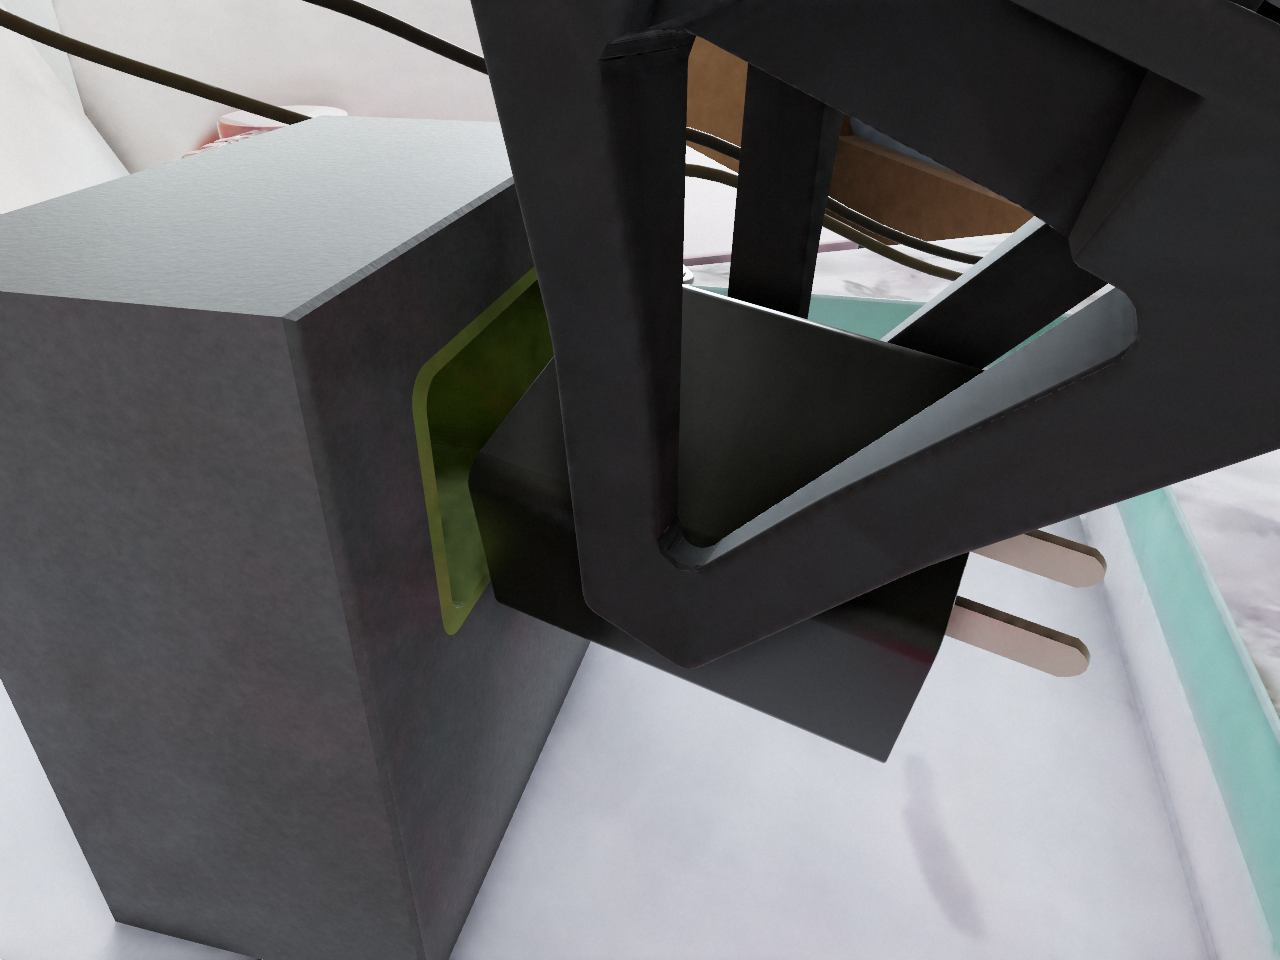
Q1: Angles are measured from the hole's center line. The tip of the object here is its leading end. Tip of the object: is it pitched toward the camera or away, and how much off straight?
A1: Away, 5°

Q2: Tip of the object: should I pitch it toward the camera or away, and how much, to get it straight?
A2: Toward, 5°

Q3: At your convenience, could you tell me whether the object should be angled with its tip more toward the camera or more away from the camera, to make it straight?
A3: Toward

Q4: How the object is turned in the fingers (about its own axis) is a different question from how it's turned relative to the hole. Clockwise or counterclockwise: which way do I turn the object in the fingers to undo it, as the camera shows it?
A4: clockwise

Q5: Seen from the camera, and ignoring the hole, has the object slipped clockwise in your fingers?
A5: No

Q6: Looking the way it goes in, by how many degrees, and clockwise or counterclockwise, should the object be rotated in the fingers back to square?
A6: It should be rotated 19° clockwise back to square.

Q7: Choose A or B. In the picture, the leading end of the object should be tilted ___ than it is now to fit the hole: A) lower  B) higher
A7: A

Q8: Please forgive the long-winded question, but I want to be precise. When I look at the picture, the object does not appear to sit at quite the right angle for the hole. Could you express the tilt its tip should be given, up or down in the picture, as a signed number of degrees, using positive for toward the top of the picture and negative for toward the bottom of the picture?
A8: -12°

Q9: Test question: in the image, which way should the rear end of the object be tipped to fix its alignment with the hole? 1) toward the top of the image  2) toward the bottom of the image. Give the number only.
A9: 1

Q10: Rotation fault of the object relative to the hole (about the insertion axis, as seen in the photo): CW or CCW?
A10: CCW

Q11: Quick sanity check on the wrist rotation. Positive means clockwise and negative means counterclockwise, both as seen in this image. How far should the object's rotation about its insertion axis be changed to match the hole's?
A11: 19°
